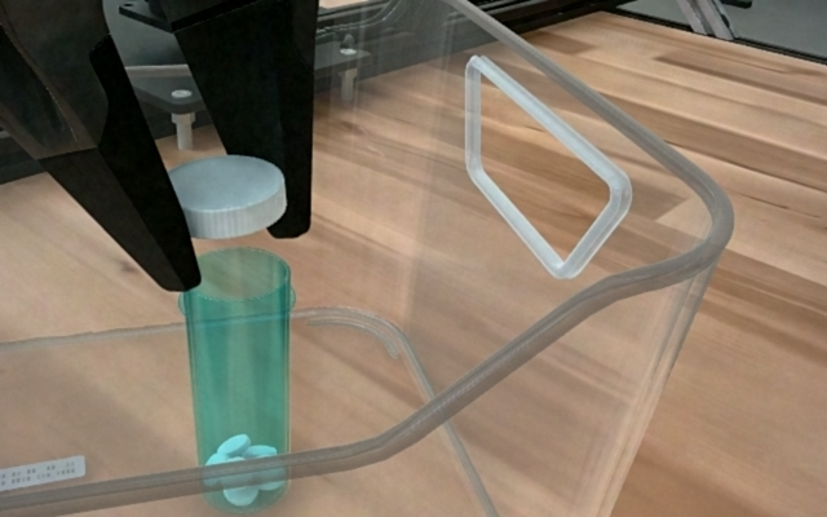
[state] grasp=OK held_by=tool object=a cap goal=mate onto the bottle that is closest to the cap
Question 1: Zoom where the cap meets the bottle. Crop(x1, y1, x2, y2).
crop(90, 110, 330, 350)
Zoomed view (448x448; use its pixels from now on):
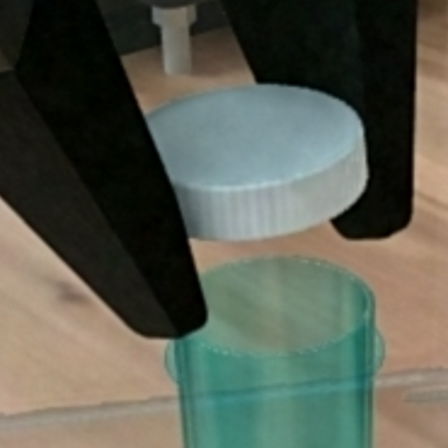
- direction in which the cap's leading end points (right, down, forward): [-0.01, 0.86, 0.52]
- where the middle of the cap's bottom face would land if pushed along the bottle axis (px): [253, 284]
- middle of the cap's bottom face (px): [248, 185]
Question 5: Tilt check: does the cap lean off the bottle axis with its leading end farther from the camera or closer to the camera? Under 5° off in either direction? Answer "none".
none
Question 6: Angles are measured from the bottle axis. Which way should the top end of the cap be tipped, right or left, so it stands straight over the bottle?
It should be tipped right.
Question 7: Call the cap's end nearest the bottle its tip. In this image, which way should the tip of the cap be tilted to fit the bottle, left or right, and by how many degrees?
Left, 4 degrees
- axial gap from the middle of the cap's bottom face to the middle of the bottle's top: 13 mm
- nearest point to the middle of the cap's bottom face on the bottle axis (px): [270, 202]
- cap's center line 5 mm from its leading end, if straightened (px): [246, 144]
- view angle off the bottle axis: 59°
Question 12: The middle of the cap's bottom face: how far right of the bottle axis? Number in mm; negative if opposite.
-2
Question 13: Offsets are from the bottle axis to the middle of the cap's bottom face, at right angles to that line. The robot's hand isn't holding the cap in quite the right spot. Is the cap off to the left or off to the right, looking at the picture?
It's off to the left.
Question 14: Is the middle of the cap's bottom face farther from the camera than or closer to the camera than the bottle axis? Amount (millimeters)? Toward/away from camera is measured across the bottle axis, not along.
farther, 4 mm
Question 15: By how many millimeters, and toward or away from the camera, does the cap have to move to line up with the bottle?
4 mm toward the camera.
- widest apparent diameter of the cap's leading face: 241 px
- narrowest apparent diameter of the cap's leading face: 108 px
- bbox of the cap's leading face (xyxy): [127, 133, 366, 243]
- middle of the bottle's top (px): [274, 302]
